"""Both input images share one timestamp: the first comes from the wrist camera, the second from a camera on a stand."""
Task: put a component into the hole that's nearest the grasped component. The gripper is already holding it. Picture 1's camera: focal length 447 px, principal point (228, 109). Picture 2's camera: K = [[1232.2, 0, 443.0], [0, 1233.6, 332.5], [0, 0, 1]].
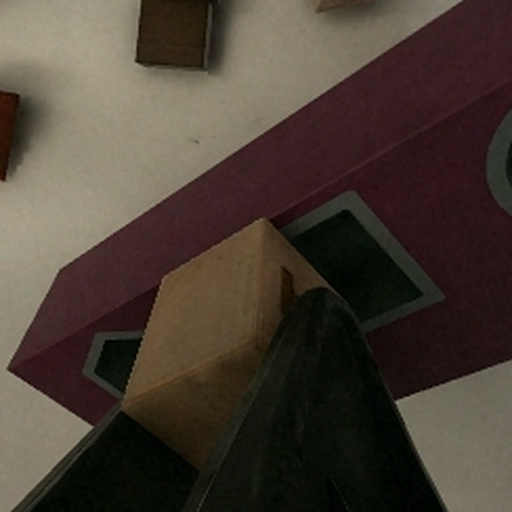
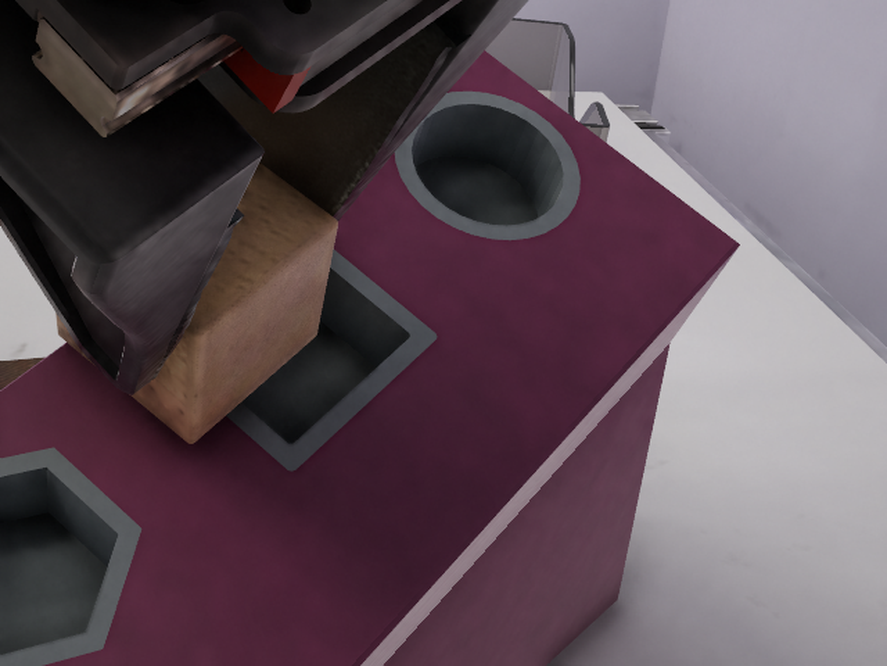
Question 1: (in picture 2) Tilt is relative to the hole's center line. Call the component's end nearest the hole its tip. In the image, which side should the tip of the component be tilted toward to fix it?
Left

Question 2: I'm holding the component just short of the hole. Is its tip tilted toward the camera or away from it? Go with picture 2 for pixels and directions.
Toward the camera.

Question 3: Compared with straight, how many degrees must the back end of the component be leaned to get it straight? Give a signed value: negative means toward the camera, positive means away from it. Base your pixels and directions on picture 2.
-1.8°

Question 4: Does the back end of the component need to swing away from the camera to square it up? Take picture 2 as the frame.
No

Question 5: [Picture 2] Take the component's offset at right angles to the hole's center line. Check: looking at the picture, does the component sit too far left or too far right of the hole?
Too far left

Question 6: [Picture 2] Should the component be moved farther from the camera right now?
Yes

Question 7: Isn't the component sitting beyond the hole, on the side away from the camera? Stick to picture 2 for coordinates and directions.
No

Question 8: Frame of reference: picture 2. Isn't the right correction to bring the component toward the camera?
No
